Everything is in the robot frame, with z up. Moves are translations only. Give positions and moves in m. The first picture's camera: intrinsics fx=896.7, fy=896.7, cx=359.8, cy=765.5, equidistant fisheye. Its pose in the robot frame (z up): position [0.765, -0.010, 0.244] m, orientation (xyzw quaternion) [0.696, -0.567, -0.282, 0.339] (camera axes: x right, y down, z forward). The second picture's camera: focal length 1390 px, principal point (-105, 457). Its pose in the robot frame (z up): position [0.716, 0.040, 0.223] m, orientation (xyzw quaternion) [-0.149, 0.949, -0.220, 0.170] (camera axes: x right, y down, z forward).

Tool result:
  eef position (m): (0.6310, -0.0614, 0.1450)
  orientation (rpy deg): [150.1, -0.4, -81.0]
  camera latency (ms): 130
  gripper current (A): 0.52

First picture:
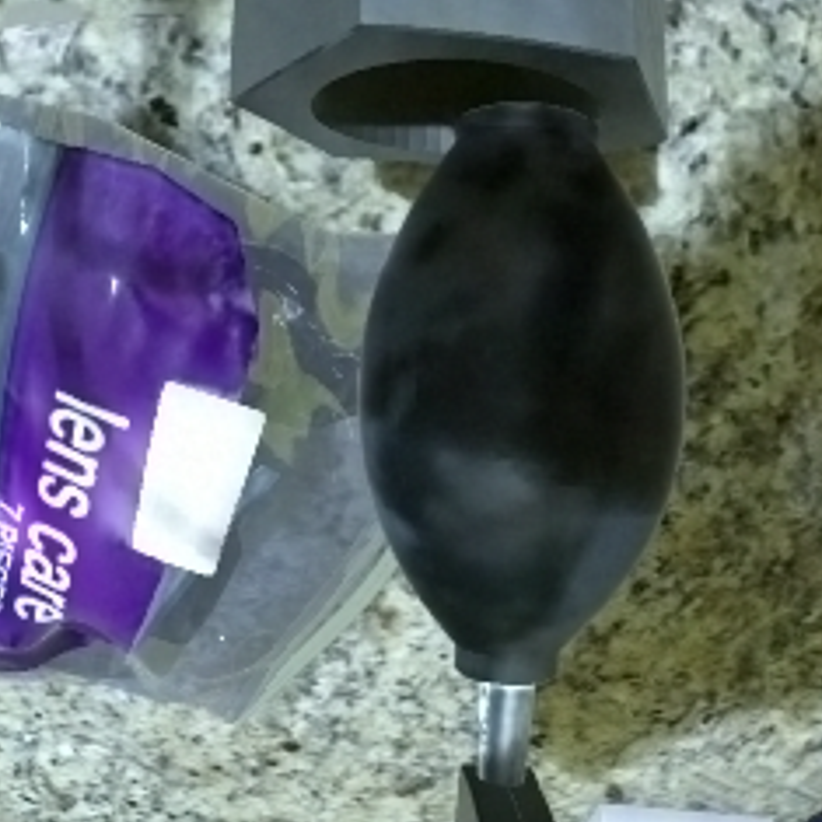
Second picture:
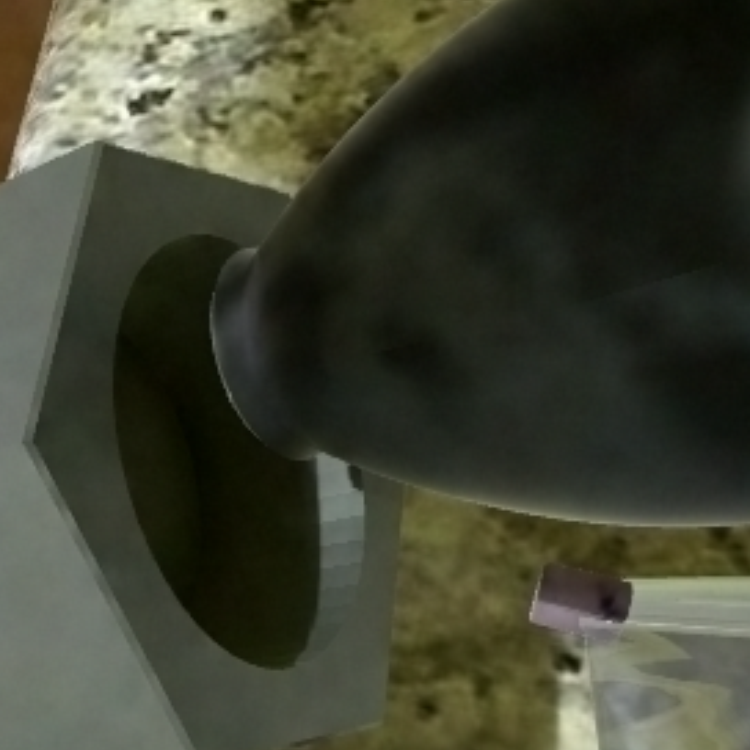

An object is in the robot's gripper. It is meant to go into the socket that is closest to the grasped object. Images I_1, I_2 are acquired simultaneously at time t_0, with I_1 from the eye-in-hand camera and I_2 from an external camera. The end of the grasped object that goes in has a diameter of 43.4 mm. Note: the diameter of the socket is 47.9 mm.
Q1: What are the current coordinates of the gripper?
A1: (0.6310, -0.0614, 0.1450)
